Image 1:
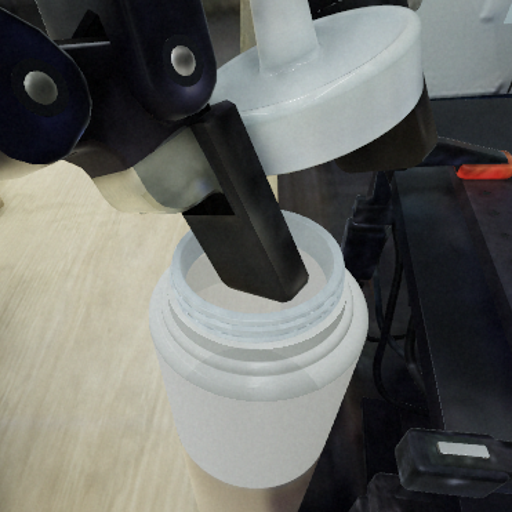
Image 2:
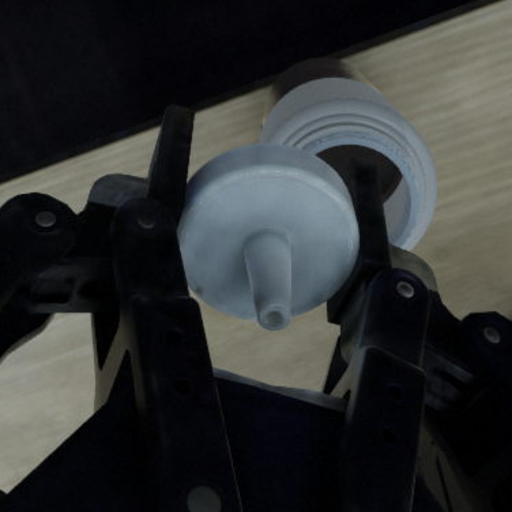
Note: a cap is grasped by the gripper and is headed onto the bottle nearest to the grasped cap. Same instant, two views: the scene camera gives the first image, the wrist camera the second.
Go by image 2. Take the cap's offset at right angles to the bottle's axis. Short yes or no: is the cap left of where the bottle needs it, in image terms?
Yes
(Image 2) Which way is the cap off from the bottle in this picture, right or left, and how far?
Left, 20 mm
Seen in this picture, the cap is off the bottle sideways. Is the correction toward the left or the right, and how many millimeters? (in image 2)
Toward the right, 20 mm
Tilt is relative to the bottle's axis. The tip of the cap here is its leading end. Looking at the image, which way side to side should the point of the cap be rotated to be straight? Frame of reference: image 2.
Right
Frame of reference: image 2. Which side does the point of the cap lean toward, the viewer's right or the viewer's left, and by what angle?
The viewer's left, 3°
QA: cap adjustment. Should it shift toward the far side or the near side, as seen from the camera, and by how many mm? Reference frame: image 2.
Far side, 3 mm
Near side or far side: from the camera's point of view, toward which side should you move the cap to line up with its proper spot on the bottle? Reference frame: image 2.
Far side
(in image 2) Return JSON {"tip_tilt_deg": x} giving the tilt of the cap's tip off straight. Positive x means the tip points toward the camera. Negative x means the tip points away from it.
{"tip_tilt_deg": 16}
